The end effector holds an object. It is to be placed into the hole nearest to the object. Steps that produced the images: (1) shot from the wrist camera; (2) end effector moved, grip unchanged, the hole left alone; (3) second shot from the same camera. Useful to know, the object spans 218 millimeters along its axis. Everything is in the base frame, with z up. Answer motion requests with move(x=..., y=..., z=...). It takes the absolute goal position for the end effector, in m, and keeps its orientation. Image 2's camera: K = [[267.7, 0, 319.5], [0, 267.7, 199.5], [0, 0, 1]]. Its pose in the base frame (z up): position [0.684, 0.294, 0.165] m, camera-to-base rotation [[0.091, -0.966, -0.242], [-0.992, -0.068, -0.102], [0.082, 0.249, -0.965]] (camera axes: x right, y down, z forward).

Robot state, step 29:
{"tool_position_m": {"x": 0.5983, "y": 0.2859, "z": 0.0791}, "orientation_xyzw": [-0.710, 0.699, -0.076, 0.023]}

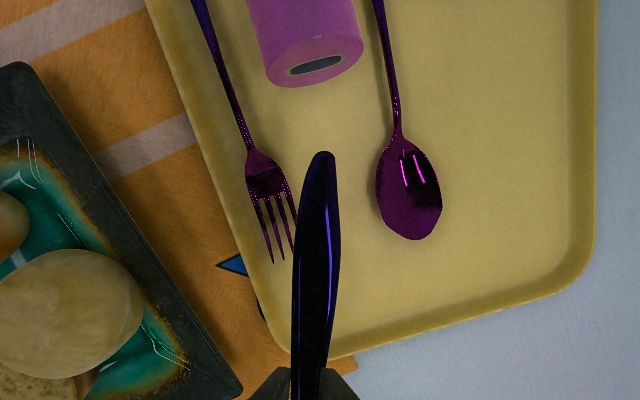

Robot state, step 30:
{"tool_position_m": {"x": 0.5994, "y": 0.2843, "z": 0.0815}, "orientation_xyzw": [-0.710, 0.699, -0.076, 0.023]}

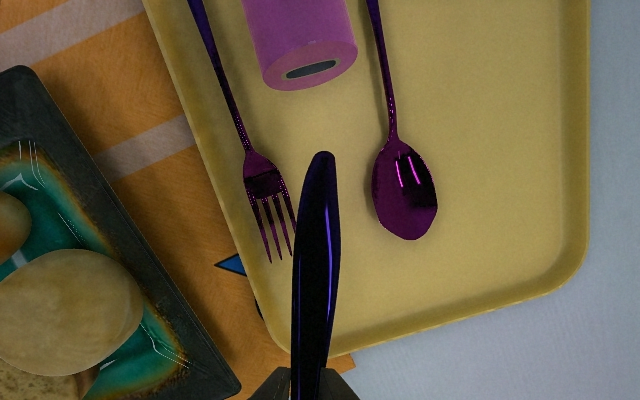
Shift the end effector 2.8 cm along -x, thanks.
move(x=0.5714, y=0.2843, z=0.0815)

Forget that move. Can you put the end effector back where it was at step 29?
move(x=0.5983, y=0.2859, z=0.0791)
